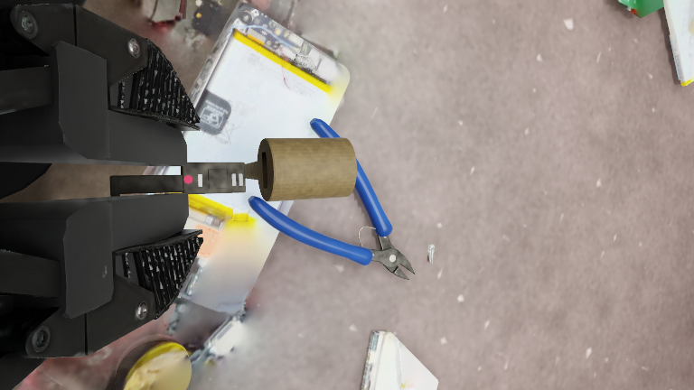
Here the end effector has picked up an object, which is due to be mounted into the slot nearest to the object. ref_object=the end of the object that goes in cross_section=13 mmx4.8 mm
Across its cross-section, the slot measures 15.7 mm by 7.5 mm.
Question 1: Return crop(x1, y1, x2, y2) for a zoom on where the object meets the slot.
crop(130, 90, 290, 250)
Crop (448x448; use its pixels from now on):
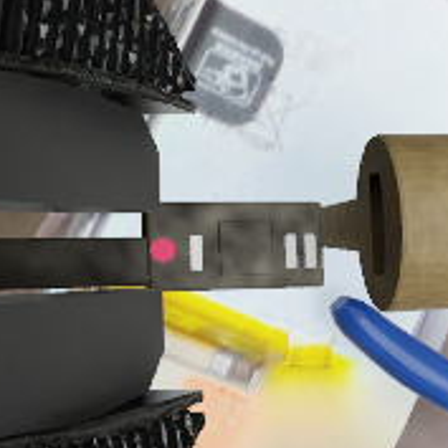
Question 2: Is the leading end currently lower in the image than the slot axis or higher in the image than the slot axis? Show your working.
Leading end at (319, 244), slot at (377, 224)
Gap along the axis ≈ 8.7 mm
Pushed straight in, it lands at (375, 242)
Its miss has a component of 18.2 px down in the image
Scale that way ≈ 6.48 px/mm
Offset = 18.2 / 6.48 = 2.8 mm
Answer: lower
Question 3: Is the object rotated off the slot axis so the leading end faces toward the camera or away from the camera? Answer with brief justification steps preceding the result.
If it were straight, the object would be seen about 77° from end-on
It's seen about 71° from end-on
Its rear end leans 77 - 71 = 6° toward the camera, so its leading end points away from the camera
Answer: away
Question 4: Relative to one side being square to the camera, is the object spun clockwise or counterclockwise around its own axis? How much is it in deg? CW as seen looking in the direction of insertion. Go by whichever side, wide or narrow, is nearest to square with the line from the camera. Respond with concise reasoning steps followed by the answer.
Across its leading end, its midline runs from (318, 201) to (321, 287)
Square to the camera, that would run from (318, 201) to (320, 287)
So it's rolled about 2° counterclockwise
Answer: counterclockwise, 2 degrees
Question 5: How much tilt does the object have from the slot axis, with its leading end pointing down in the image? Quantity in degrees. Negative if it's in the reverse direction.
1
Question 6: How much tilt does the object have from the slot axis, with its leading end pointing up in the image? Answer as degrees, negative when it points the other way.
-1
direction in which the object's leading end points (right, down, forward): [0.86, -0.03, 0.52]
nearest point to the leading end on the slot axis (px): (321, 225)
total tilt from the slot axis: 7 degrees
